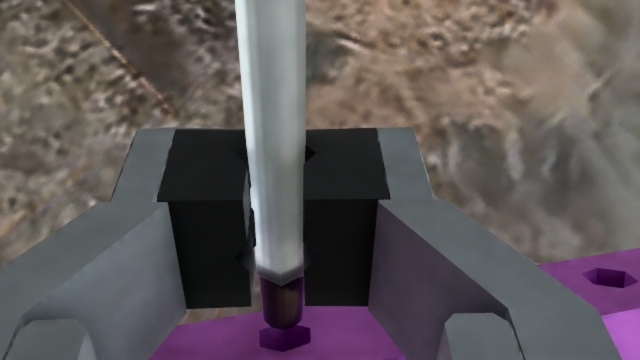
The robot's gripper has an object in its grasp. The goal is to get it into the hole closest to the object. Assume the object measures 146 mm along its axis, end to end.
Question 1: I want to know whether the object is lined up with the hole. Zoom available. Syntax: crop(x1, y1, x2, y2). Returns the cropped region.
crop(110, 40, 430, 360)
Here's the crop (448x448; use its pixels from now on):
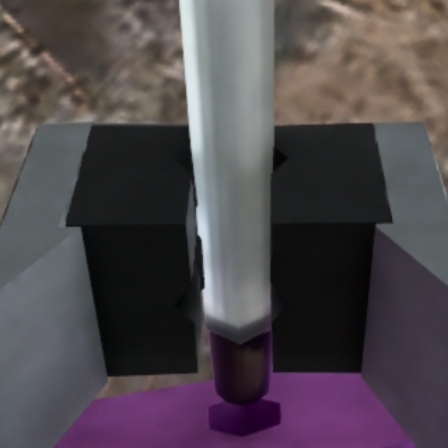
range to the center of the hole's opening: 10.5 cm

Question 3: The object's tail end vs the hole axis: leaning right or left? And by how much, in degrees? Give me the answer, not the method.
1 degree right
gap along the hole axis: 3.6 mm

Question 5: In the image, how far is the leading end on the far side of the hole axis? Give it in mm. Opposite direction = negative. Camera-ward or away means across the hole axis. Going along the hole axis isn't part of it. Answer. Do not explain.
+0.1
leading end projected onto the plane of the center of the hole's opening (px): [244, 414]
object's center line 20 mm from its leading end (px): [238, 268]
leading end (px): [242, 386]

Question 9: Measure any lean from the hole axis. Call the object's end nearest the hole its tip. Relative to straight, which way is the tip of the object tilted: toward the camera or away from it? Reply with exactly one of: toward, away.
away

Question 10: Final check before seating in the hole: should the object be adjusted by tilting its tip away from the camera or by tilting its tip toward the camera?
It should be adjusted by tilting its tip 27° toward the camera.
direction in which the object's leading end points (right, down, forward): [-0.02, 0.76, 0.66]
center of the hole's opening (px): [243, 415]
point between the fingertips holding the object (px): [236, 172]
